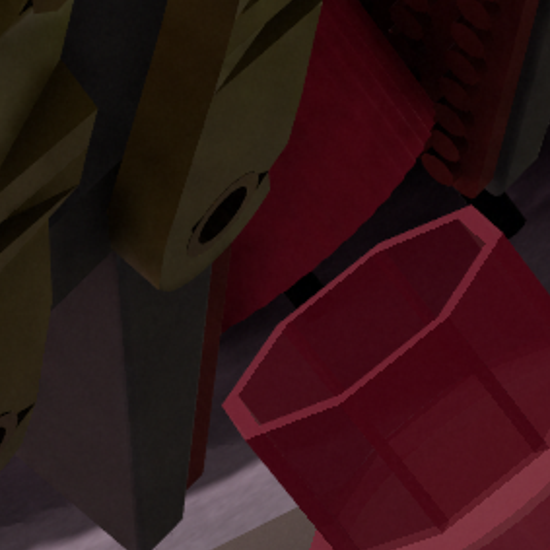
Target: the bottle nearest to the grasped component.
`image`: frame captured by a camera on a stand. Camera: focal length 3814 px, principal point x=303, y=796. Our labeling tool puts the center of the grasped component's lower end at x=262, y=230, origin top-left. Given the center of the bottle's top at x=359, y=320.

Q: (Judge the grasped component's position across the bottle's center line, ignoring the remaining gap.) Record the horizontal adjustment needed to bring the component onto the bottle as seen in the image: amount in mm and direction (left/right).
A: 1.5 mm right
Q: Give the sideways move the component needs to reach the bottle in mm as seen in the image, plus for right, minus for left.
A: +1.5 mm
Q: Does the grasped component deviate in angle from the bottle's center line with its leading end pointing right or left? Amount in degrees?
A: left, 1°
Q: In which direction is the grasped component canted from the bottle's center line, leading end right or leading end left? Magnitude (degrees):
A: left, 1°
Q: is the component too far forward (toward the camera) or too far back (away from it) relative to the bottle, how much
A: too far back, 3.3 mm
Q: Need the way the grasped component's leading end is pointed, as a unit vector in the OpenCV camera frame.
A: [0.59, 0.71, 0.39]
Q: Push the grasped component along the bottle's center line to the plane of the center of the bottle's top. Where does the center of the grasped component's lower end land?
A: x=334, y=322
